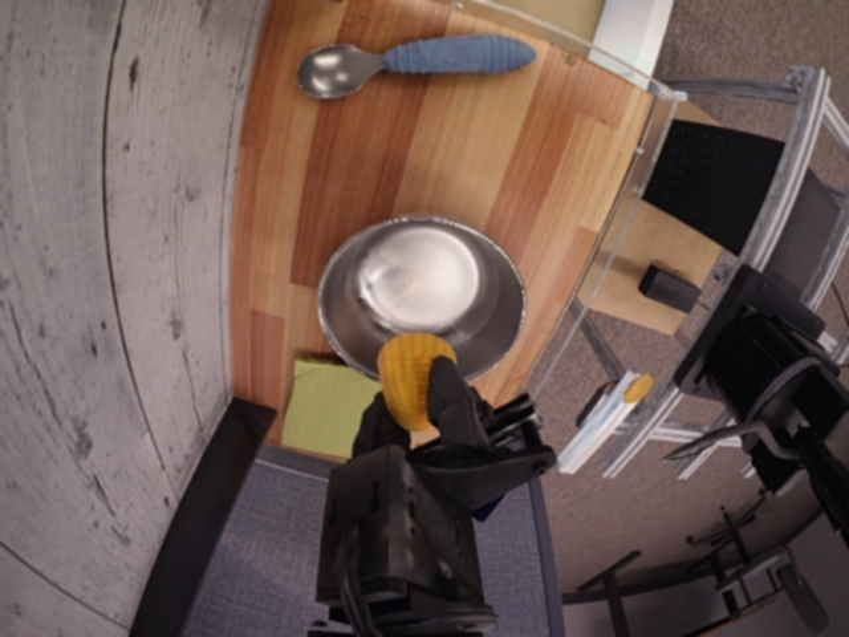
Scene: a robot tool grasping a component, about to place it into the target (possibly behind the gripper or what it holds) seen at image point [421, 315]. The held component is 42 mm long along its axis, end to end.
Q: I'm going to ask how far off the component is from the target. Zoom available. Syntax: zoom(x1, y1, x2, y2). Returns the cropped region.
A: zoom(220, 190, 570, 540)
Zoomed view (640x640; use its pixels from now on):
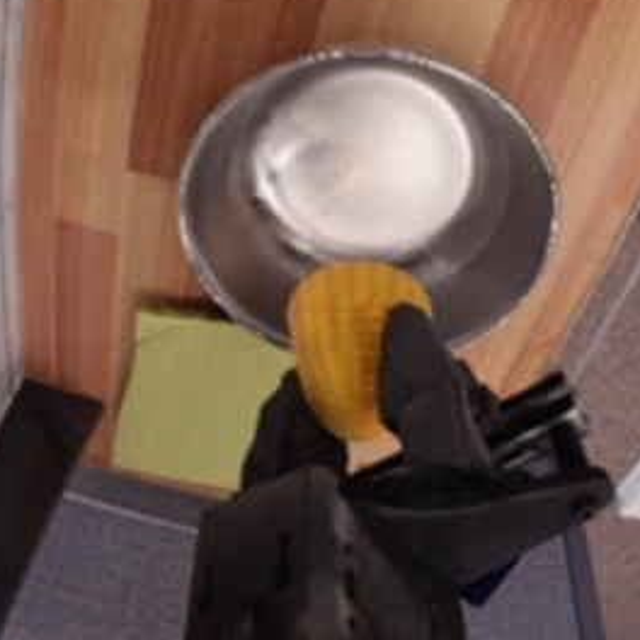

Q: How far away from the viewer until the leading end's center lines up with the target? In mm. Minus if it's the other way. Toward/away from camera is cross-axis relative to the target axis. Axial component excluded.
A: -12

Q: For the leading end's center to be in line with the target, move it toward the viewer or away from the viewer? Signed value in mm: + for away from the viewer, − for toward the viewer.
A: -12

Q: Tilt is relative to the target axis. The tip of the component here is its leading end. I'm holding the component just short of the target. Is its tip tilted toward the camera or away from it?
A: Toward the camera.

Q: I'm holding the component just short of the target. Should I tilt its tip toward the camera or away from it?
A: Away from the camera.

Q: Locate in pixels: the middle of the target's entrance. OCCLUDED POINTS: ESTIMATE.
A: [368, 230]

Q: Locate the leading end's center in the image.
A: [359, 318]

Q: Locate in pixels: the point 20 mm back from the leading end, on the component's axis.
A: [359, 369]

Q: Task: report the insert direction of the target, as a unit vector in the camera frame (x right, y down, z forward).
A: [0.01, -0.52, 0.85]

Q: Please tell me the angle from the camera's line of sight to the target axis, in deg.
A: 31

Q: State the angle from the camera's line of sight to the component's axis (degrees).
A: 41

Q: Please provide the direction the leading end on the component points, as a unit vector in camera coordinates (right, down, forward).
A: [-0.02, -0.57, 0.82]

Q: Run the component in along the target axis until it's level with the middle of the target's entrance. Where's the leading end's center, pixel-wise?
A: [361, 263]

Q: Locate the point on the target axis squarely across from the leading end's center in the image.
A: [366, 283]
